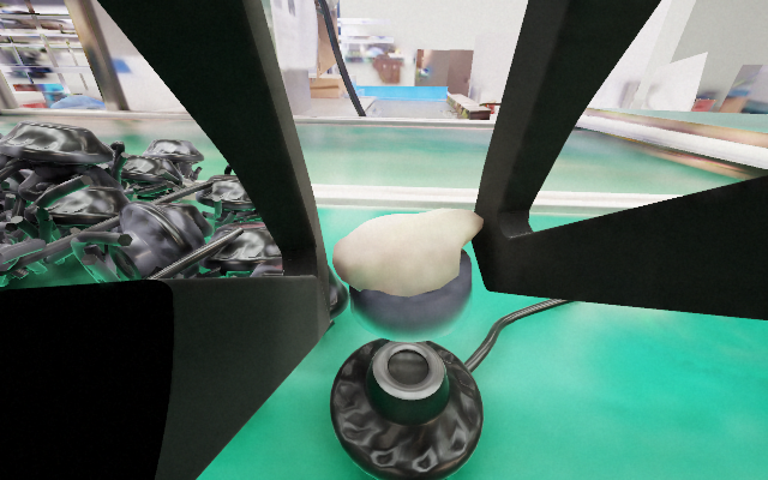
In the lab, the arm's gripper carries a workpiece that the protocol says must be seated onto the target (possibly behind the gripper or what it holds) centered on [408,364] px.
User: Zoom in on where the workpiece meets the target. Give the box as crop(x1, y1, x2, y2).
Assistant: crop(310, 180, 610, 480)
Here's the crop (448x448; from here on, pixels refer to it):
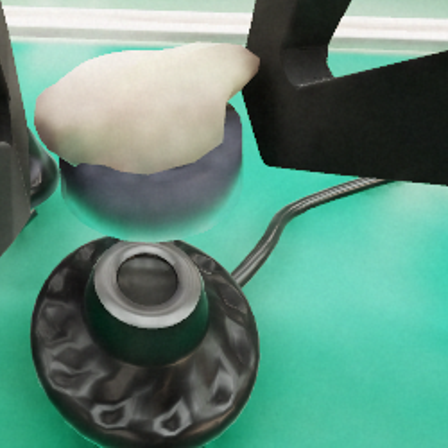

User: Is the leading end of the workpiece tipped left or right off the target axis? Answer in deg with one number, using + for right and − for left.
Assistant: 6

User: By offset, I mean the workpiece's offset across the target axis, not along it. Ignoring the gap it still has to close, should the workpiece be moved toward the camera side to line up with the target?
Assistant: No

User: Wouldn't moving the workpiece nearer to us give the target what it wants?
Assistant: No

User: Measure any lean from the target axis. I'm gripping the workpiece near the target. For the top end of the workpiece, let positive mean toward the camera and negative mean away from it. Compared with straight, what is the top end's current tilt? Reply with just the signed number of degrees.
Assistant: -3

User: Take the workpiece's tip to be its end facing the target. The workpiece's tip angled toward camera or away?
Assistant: toward

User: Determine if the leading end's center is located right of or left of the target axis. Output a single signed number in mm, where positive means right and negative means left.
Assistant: -0.9

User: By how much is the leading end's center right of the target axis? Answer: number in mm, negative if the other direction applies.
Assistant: -0.9

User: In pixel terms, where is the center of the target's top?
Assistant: [147, 275]

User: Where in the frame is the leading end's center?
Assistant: [150, 176]

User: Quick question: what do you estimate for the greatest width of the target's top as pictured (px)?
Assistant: 112 px

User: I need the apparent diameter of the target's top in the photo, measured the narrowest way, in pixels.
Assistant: 93 px

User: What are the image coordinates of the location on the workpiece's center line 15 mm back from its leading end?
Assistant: [145, 79]

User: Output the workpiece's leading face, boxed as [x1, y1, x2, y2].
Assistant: [61, 130, 242, 242]

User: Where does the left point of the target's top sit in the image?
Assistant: [92, 268]

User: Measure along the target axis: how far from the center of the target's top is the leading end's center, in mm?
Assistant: 22.9 mm

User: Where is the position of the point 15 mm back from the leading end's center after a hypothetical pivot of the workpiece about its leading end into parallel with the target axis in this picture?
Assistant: [157, 82]

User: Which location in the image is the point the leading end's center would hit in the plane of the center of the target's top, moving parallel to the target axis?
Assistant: [141, 284]
